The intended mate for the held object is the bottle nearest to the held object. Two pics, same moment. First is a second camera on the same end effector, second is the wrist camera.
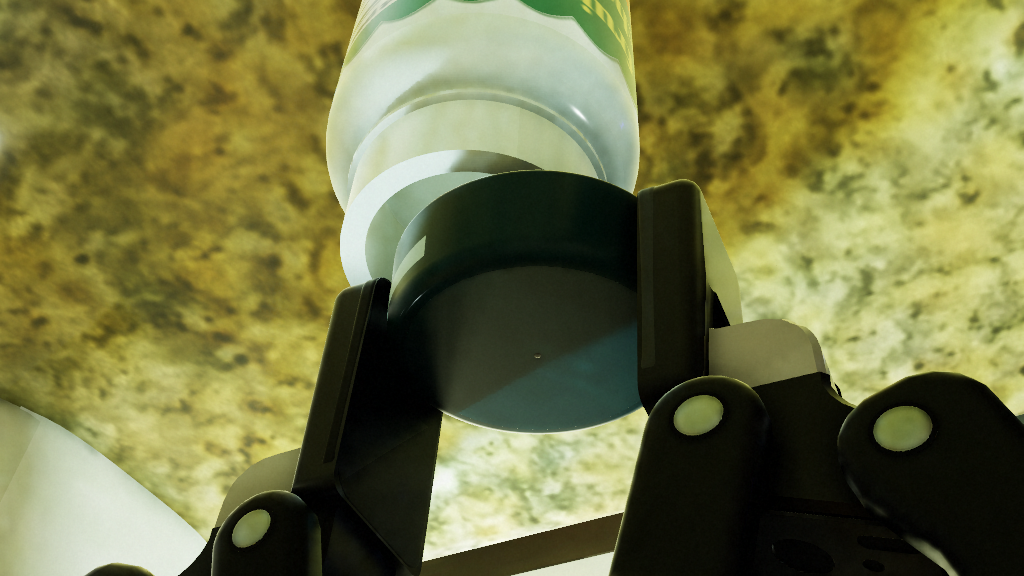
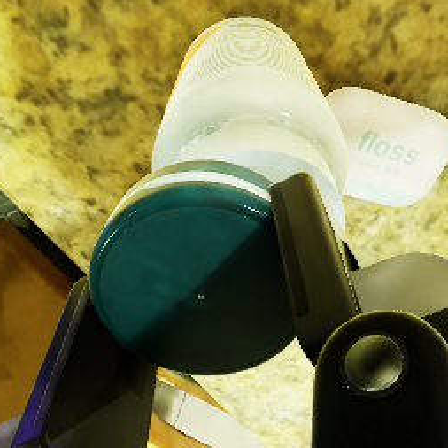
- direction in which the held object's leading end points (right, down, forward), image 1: [0.02, -0.75, 0.66]
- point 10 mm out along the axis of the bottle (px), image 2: (255, 264)
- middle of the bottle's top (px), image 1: (471, 259)
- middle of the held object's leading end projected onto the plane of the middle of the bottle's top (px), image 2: (209, 239)
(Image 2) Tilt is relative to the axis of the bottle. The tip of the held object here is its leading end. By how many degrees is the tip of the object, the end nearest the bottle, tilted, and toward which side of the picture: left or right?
1.9° to the right
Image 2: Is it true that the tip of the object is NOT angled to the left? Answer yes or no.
yes
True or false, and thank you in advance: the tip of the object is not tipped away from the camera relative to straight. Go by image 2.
False
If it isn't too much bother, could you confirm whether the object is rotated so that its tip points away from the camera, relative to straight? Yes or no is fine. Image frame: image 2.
Yes
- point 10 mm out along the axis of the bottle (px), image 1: (467, 306)
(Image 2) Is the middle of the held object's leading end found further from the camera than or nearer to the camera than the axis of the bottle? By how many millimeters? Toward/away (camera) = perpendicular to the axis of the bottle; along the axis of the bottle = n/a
2 mm further
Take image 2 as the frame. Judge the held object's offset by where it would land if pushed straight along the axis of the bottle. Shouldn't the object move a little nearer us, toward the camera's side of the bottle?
Yes
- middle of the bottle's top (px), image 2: (253, 232)
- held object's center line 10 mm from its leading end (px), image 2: (203, 281)
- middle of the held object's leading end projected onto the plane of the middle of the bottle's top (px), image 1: (538, 255)
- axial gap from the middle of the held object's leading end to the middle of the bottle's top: 4 mm
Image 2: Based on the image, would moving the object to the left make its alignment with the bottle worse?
Yes
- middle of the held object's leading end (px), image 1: (537, 273)
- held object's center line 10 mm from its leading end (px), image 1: (537, 328)
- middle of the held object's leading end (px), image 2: (208, 251)
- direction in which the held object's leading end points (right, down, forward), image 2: [0.03, -0.42, 0.91]
